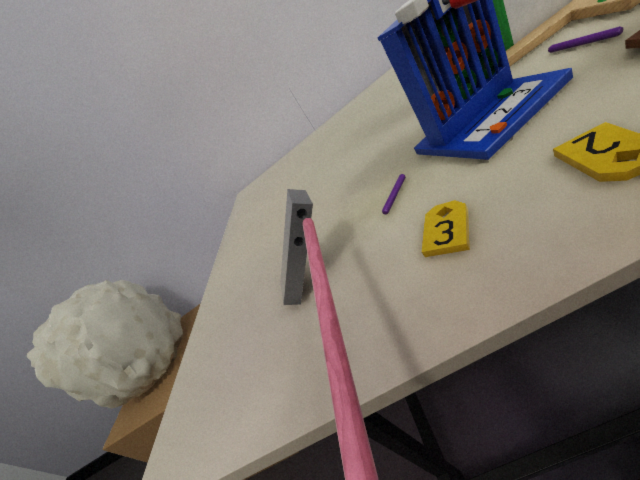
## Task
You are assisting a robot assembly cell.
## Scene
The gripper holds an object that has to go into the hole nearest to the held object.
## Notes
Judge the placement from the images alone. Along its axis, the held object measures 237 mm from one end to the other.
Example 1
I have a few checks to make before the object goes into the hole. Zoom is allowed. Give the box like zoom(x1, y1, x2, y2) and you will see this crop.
zoom(260, 170, 360, 270)
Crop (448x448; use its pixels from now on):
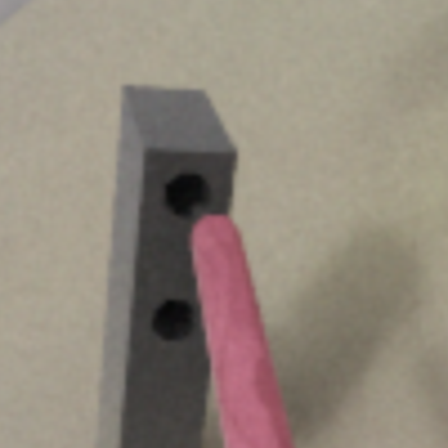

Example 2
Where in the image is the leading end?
(212, 221)

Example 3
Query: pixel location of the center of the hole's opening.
(187, 195)

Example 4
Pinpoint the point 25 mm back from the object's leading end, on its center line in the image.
(224, 280)

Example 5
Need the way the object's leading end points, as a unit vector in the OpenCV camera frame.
[-0.13, -0.48, 0.87]

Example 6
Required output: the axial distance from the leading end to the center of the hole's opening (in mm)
14.3 mm

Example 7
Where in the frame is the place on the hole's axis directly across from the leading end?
(198, 223)

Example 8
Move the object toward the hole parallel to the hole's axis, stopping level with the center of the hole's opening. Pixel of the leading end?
(200, 194)

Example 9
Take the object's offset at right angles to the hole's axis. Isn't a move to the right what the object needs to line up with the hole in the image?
No

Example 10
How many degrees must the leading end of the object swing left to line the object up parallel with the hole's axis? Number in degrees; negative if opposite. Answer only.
4.7

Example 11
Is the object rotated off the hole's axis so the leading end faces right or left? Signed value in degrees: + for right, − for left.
4.7
